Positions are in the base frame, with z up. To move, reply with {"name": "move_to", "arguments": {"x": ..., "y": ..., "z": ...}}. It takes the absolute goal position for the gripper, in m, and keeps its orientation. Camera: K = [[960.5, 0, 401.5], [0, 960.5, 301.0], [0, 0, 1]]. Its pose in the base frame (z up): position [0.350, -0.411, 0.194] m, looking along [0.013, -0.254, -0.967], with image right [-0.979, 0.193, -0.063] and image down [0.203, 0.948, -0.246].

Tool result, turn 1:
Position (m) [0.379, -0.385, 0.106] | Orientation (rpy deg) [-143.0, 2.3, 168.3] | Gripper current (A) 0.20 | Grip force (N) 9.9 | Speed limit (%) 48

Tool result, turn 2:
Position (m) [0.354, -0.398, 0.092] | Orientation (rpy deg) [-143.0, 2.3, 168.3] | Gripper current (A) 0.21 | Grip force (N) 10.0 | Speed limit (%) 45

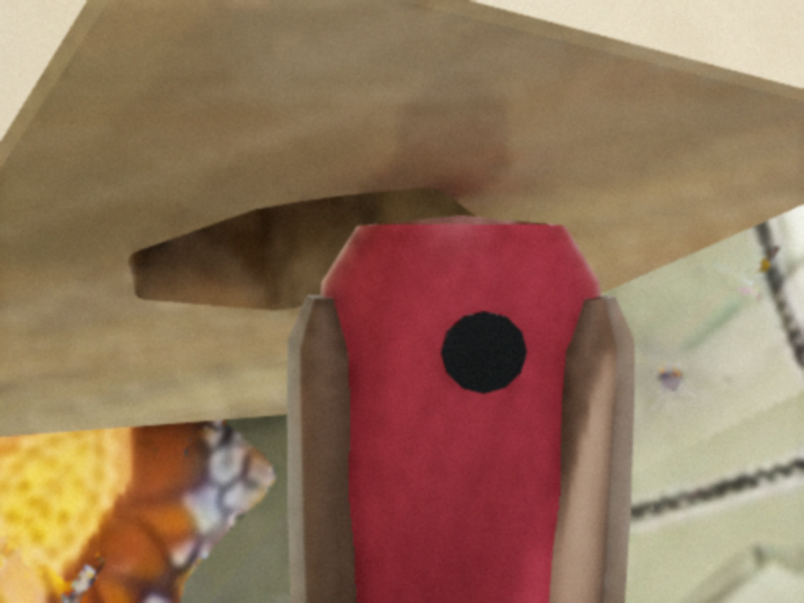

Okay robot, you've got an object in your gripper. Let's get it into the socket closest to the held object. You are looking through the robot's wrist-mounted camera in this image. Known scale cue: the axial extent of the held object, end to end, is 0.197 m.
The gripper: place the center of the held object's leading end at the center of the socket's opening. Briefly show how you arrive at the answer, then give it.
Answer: Now at [0.354, -0.398, 0.092]
Move by [0.015, -0.004, -0.014]
x: 0.354 + 0.015 = 0.369
y: -0.398 - 0.004 = -0.402
z: 0.092 - 0.014 = 0.078
Answer: {"name": "move_to", "arguments": {"x": 0.369, "y": -0.402, "z": 0.078}}
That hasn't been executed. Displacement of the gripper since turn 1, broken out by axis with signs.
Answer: [-0.025, -0.013, -0.014]
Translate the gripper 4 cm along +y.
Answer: {"name": "move_to", "arguments": {"x": 0.354, "y": -0.358, "z": 0.092}}
